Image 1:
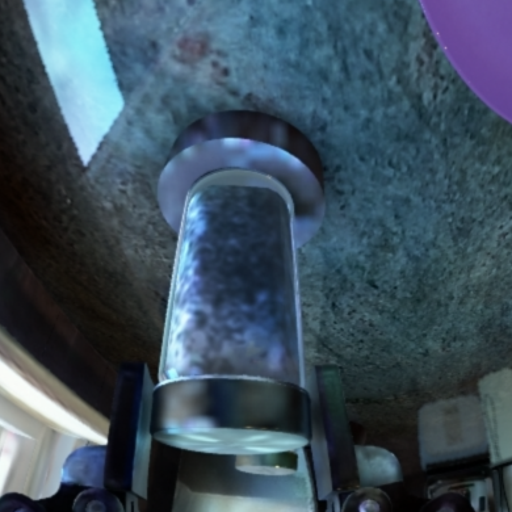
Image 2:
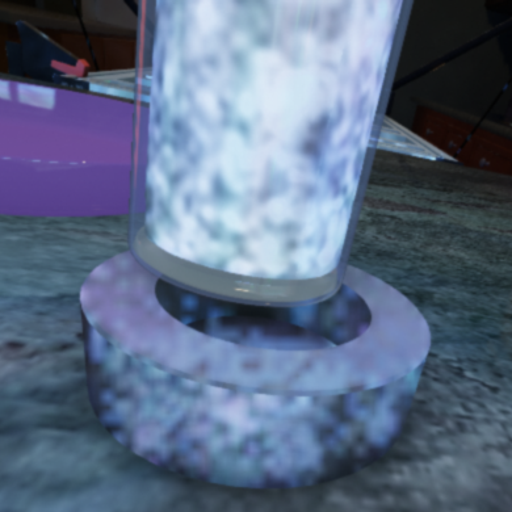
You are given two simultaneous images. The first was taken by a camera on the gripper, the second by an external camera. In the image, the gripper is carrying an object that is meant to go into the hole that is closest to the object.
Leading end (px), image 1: [239, 204]
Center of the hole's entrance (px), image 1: [239, 208]
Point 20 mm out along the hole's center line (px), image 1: [233, 245]
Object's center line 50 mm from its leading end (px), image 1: [234, 316]
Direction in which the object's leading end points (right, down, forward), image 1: [-0.01, -0.64, 0.77]
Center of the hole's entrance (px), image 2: [267, 296]
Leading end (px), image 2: [238, 270]
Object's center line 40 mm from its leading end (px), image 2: [272, 46]
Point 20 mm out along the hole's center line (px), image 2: [280, 199]
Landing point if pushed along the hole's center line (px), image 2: [237, 288]
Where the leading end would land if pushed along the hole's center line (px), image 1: [240, 197]

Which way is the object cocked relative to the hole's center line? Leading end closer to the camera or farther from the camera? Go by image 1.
Closer

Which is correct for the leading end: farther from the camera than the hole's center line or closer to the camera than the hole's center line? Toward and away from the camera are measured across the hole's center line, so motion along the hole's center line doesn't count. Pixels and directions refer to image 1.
Closer

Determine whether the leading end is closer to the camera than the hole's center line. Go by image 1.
Yes

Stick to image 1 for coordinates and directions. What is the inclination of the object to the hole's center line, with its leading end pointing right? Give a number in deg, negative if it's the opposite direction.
-5

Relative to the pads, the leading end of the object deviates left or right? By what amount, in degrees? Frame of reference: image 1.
Right, 3°

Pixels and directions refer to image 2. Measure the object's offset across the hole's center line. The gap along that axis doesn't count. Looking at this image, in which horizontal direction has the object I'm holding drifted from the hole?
To the left.
